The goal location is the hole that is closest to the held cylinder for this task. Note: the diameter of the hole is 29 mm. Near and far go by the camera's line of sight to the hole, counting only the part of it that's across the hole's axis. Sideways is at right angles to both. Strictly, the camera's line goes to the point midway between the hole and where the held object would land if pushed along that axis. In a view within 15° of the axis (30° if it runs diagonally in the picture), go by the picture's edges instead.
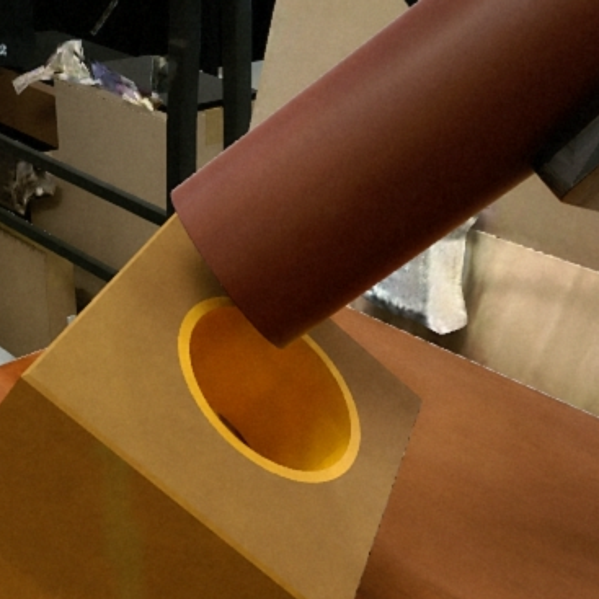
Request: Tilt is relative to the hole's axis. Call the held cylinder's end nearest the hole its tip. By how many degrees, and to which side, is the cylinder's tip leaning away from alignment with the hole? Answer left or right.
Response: 11 degrees, left

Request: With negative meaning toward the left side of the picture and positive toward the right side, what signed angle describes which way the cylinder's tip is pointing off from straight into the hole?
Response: -11°

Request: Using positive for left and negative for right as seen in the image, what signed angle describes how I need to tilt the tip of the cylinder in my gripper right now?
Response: -11°

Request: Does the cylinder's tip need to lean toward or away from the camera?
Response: It needs to lean away from the camera.

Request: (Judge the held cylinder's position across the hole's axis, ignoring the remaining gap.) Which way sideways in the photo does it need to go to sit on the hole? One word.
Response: right

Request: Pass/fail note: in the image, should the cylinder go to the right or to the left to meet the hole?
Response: To the right

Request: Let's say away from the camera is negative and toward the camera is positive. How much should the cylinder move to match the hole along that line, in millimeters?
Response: +2.8 mm

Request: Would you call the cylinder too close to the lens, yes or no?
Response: No
